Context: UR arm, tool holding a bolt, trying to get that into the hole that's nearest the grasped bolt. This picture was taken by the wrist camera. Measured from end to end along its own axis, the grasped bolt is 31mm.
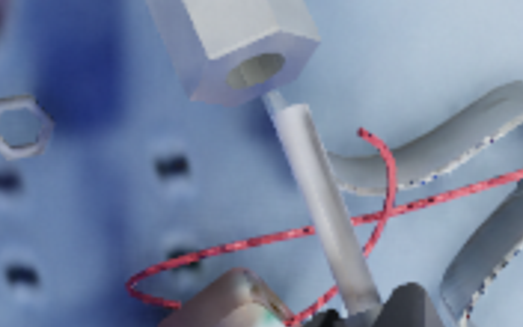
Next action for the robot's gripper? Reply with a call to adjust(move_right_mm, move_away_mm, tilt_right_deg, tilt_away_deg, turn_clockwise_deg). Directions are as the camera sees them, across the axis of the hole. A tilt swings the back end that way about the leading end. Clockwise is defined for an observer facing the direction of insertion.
adjust(-1.9, -0.3, 3, -13, 0)
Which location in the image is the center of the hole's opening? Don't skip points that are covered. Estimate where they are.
(255, 70)
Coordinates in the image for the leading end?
(289, 110)
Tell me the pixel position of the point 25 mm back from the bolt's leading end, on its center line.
(359, 295)
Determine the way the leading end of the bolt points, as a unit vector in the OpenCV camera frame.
[-0.36, -0.93, -0.02]
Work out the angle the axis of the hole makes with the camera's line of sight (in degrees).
65.8°
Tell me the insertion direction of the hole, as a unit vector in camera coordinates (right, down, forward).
[-0.40, -0.89, 0.21]
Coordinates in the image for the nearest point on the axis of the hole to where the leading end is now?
(275, 115)
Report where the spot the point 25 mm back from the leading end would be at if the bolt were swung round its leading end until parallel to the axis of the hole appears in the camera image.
(368, 285)
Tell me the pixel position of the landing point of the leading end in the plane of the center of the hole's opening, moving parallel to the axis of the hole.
(269, 65)
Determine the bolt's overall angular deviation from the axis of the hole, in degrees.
13.7°
